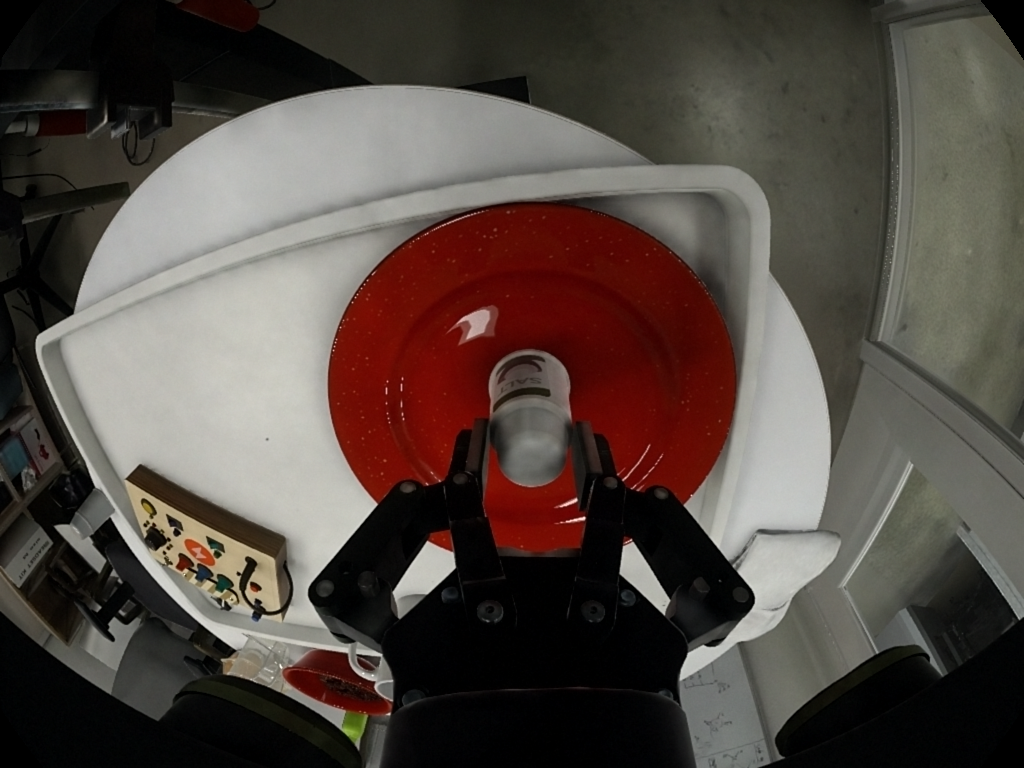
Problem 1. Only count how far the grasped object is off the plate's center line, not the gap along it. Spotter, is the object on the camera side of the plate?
Yes
